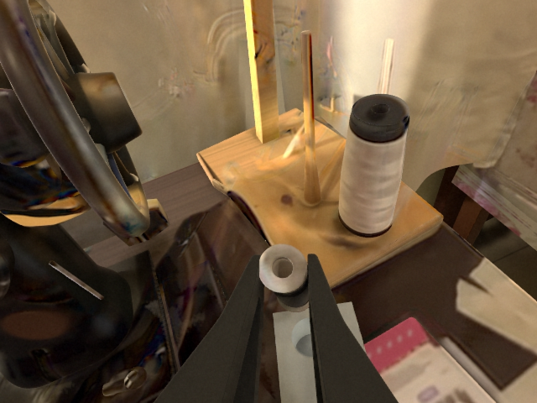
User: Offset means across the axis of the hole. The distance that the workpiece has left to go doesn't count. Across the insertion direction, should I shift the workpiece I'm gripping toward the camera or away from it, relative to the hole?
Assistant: I should shift it toward the camera.
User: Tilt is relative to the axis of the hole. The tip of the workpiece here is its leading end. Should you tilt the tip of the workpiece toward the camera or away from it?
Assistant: toward
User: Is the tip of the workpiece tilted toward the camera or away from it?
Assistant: away
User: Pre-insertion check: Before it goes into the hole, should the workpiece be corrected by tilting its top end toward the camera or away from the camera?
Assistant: Its top end should be tilted 20° away from the camera.
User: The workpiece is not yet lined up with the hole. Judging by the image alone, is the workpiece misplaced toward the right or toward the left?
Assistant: Toward the left
